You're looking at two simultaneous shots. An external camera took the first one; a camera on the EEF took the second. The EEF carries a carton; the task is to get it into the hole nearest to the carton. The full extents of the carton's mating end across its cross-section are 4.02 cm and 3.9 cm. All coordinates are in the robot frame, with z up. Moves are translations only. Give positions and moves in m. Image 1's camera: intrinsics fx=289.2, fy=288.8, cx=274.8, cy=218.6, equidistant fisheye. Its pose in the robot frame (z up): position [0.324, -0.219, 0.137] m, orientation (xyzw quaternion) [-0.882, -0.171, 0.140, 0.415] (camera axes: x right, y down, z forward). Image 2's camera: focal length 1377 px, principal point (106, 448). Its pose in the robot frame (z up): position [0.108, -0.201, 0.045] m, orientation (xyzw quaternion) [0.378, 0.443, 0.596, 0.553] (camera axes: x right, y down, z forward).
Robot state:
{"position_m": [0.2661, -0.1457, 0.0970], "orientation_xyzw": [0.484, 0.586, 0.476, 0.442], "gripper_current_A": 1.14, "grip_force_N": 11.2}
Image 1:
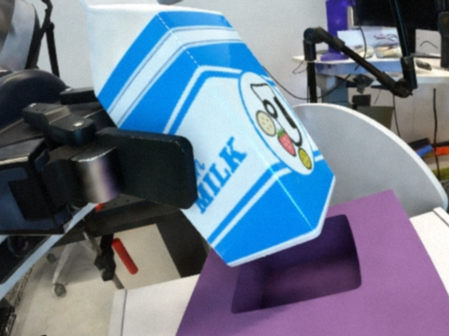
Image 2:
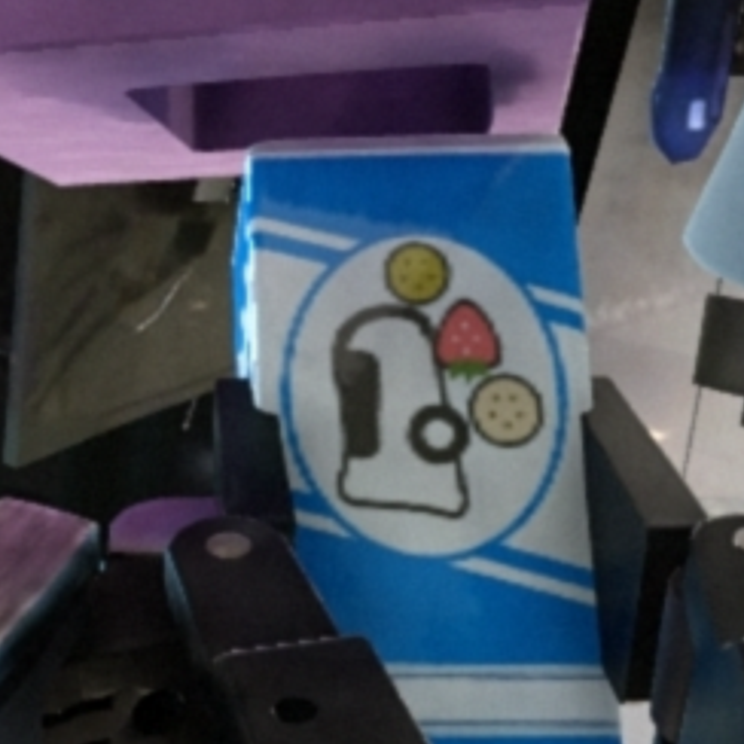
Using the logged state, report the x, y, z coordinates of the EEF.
[0.2661, -0.1457, 0.0970]
